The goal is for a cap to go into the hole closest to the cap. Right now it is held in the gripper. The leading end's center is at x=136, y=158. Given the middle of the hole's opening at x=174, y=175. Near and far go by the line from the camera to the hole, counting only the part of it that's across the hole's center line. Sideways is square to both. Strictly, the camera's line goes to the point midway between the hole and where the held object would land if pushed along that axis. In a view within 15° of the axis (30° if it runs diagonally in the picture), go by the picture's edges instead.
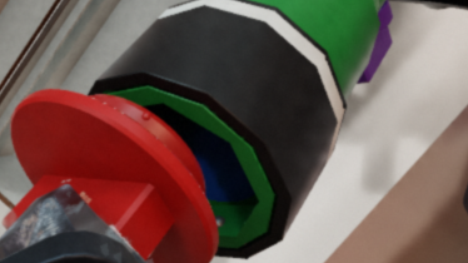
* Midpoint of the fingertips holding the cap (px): x=72, y=215
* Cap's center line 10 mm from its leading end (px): x=113, y=185
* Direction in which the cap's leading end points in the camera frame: [0.57, -0.70, 0.44]
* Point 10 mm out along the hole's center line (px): x=154, y=201
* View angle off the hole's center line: 54°
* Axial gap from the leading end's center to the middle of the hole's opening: 5 mm
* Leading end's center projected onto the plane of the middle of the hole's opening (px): x=147, y=145
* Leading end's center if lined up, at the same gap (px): x=164, y=188

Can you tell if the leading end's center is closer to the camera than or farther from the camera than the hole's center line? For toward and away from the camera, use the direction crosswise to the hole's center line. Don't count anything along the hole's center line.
Closer

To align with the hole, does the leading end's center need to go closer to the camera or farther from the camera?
Farther

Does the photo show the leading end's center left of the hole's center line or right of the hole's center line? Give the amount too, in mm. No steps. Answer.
10 mm left

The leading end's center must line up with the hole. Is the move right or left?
Right

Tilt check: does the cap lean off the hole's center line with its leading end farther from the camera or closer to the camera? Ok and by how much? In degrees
4° closer

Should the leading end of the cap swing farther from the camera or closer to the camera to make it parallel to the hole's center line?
Farther
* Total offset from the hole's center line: 10 mm
